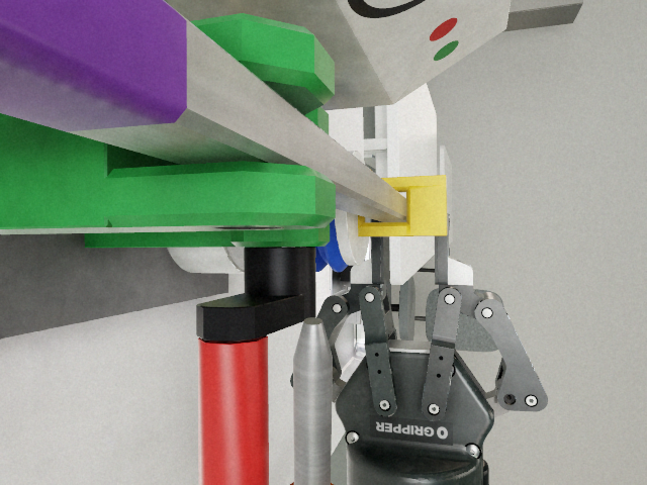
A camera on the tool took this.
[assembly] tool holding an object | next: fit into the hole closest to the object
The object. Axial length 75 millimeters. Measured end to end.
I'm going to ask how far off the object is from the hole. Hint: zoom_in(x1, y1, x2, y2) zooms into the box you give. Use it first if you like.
zoom_in(90, 85, 490, 485)
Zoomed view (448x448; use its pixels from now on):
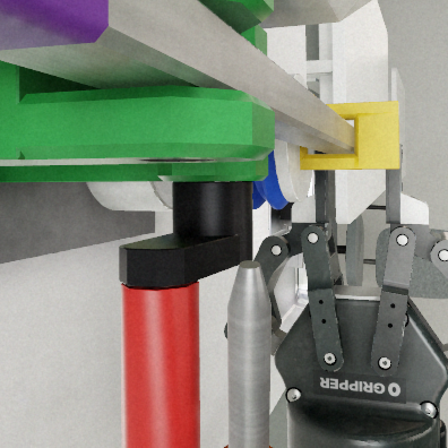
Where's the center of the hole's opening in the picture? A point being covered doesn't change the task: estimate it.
(177, 160)
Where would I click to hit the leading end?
(249, 264)
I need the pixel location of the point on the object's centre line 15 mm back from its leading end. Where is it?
(249, 364)
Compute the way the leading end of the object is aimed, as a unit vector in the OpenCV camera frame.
[0.01, -0.97, -0.25]
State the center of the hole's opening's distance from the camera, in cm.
7.4 cm
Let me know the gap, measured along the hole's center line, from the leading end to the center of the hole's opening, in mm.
13.9
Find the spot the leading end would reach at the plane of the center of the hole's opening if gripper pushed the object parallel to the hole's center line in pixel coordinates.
(249, 159)
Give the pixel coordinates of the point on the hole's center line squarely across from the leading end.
(177, 265)
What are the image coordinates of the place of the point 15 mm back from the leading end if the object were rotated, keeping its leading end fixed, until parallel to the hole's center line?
(250, 377)
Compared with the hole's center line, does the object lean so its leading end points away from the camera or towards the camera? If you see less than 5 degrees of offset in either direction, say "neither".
Towards
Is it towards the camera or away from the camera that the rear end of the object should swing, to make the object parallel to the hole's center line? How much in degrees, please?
15 degrees towards
